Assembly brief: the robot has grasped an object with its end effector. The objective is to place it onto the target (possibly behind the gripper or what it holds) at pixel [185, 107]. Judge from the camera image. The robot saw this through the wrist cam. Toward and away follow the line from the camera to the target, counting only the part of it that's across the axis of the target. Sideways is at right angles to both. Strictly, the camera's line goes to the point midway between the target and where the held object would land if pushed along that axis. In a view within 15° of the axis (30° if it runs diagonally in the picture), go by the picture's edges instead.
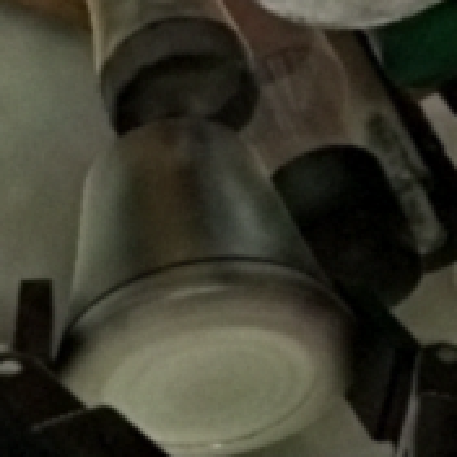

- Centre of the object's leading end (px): [175, 192]
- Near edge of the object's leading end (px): [154, 120]
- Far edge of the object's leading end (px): [191, 253]
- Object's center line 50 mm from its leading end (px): [203, 349]
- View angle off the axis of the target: 46 deg
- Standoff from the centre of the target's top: 29 mm
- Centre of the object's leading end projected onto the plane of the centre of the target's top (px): [155, 114]
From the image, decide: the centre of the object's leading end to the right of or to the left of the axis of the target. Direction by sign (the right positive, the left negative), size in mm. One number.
-9
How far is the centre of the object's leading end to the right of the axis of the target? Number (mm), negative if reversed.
-9
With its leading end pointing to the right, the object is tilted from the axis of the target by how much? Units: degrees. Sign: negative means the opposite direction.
1
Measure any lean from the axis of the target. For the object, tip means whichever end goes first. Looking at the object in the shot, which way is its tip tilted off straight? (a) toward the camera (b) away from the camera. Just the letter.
b
